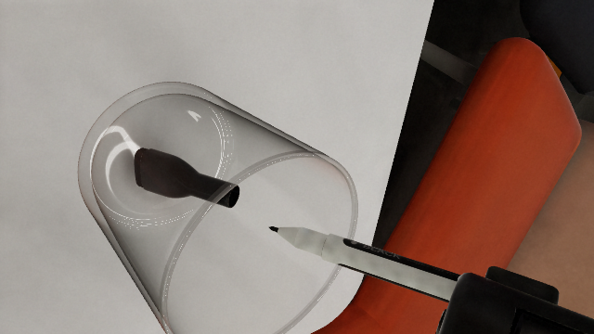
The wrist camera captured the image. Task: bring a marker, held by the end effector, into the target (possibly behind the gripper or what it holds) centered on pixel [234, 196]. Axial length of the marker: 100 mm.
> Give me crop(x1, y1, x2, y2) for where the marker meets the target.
crop(220, 140, 370, 290)
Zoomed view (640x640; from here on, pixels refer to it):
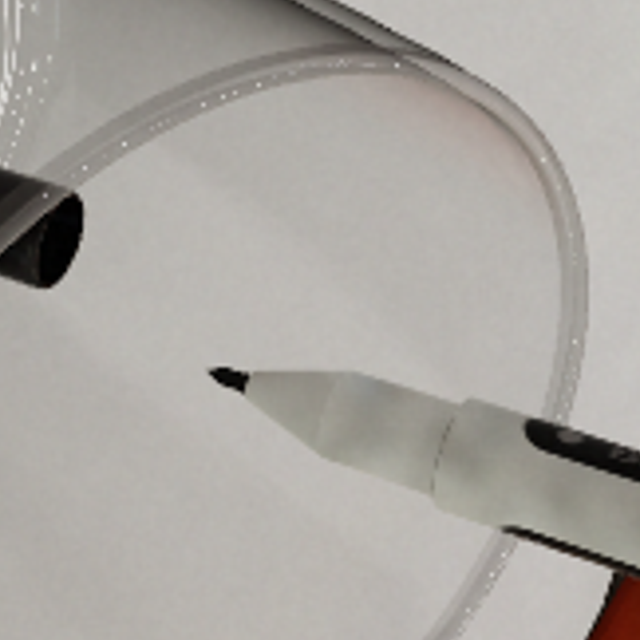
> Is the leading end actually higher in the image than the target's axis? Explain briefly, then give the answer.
Leading end at (204, 369), target at (60, 240)
Gap along the axis ≈ 17.4 mm
Pushed straight in, it lands at (44, 318)
Its miss has a component of 78.4 px toward the bottom of the picture
Scale that way ≈ 10.32 px/mm
Offset = 78.4 / 10.32 = 7.6 mm
Answer: no
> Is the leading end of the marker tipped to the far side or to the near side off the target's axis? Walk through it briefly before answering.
If it were straight, the marker would be seen about 72° from end-on
It's seen about 68° from end-on
Its tail end leans 72 - 68 = 4° to the near side, so its leading end points to the far side
Answer: far side
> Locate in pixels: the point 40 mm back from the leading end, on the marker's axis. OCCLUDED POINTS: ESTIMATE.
(604, 502)
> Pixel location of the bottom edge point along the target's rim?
(45, 284)
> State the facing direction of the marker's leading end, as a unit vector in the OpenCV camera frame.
[-0.90, -0.24, 0.35]
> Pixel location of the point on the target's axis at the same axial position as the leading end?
(221, 290)
